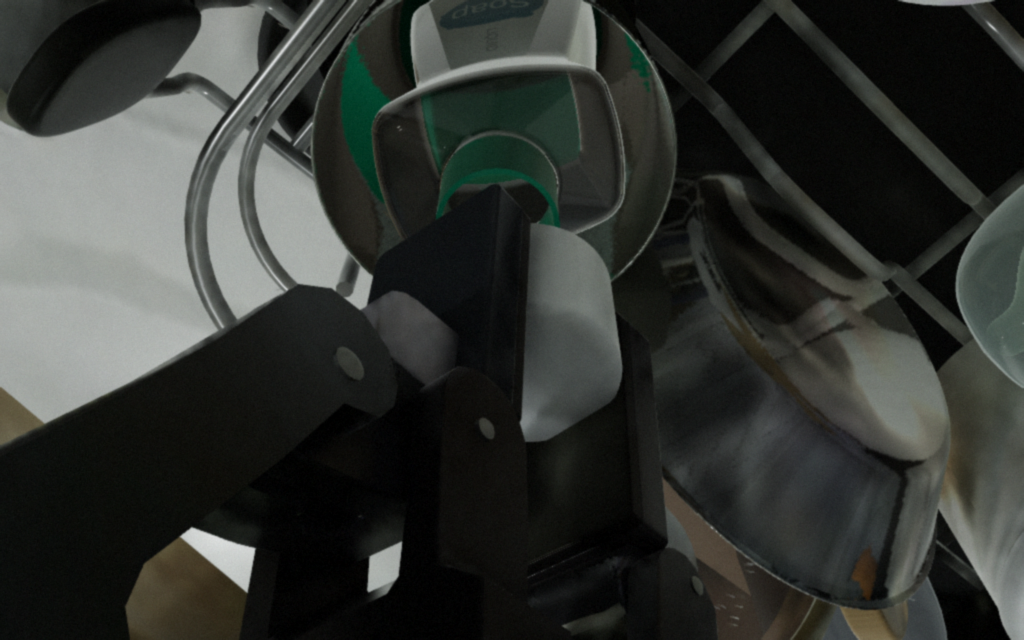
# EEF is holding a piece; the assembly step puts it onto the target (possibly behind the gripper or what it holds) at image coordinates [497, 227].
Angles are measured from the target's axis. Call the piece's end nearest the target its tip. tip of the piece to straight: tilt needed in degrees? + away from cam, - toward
+8.4°
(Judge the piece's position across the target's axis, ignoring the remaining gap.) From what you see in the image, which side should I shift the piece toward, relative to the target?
The left
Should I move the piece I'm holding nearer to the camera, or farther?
I should move it farther.
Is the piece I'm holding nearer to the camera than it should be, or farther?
It's nearer than it should be.
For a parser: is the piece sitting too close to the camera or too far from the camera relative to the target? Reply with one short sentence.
It is too close to the camera.
